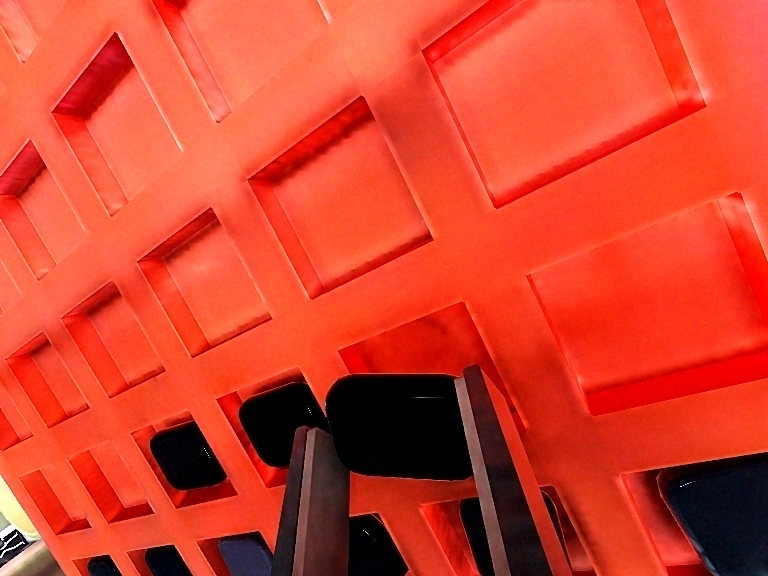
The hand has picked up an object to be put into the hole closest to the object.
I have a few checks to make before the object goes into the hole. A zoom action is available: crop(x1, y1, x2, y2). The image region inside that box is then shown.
crop(290, 220, 600, 530)
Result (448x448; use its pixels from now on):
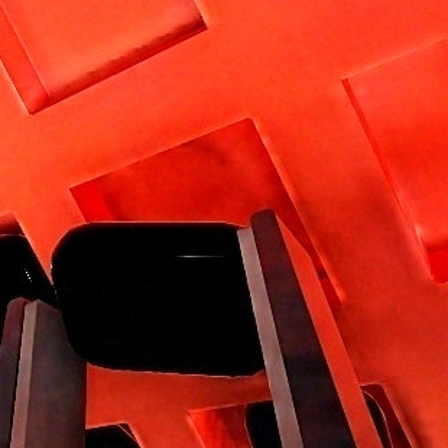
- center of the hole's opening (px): (196, 243)
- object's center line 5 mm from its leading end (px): (164, 301)
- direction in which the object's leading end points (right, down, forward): [0.16, -0.44, 0.88]
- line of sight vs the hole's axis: 33°
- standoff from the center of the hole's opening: 20.6 mm
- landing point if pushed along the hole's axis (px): (190, 232)

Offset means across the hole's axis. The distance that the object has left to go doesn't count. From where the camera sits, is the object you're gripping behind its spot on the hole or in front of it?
In front

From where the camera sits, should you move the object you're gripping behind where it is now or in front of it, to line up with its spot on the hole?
Behind

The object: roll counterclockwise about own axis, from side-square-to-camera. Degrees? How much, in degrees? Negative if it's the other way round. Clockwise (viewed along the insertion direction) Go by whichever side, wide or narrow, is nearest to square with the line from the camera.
12

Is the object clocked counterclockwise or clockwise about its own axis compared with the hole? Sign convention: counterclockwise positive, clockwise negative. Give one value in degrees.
-24

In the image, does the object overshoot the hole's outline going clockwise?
Yes.

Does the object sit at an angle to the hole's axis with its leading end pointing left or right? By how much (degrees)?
12° left

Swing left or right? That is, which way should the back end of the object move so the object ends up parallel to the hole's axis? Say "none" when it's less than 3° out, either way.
left

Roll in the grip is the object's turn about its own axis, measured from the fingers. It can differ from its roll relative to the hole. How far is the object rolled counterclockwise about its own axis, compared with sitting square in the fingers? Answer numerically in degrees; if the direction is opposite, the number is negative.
-24

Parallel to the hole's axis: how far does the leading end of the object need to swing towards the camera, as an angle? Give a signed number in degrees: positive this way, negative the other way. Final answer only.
-7

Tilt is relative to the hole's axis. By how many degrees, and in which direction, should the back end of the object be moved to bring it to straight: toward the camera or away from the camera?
7°, toward the camera
